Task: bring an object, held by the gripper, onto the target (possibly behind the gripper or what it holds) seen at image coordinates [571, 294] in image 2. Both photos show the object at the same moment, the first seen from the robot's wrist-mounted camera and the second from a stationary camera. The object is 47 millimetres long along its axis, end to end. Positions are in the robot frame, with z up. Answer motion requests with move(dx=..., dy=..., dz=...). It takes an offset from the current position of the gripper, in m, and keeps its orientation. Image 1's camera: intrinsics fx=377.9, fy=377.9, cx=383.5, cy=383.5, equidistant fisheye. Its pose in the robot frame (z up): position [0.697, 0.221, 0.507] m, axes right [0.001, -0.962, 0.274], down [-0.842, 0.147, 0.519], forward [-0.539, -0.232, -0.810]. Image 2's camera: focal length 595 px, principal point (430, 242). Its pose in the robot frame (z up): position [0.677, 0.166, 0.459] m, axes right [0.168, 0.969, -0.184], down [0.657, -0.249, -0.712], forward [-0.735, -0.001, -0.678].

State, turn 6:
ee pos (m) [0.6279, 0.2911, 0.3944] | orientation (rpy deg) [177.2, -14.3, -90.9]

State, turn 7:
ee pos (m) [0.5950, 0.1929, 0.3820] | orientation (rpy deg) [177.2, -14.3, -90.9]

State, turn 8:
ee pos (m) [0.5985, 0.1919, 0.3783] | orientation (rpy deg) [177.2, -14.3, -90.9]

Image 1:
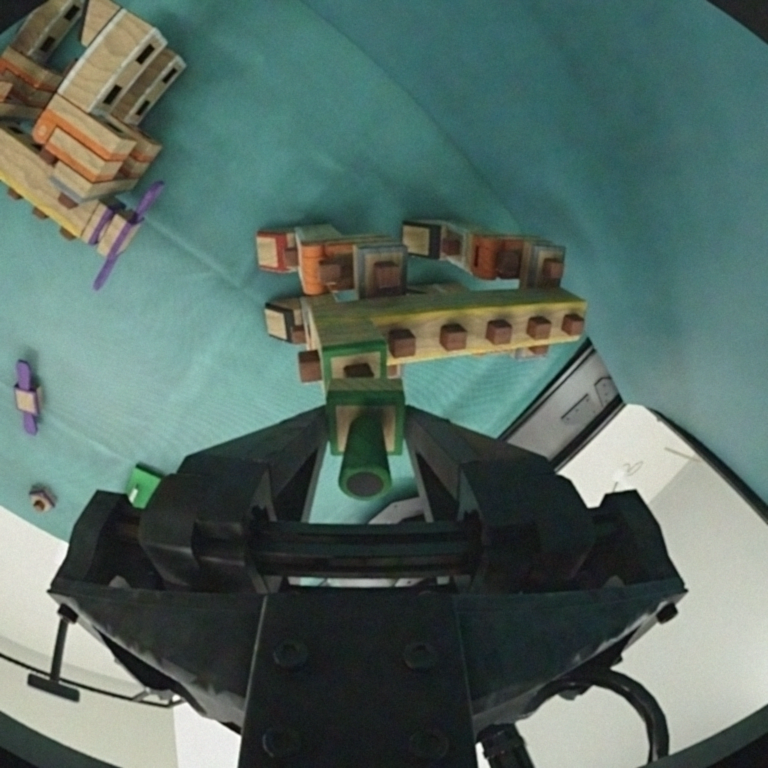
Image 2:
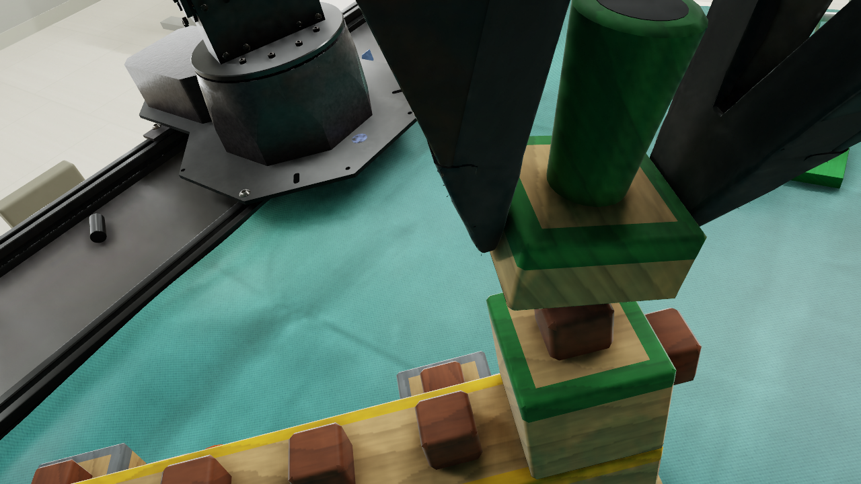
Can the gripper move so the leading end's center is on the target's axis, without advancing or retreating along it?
move(dx=0.0035, dy=-0.0004, dz=0.0000)

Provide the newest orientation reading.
[177.2, -14.3, -90.9]
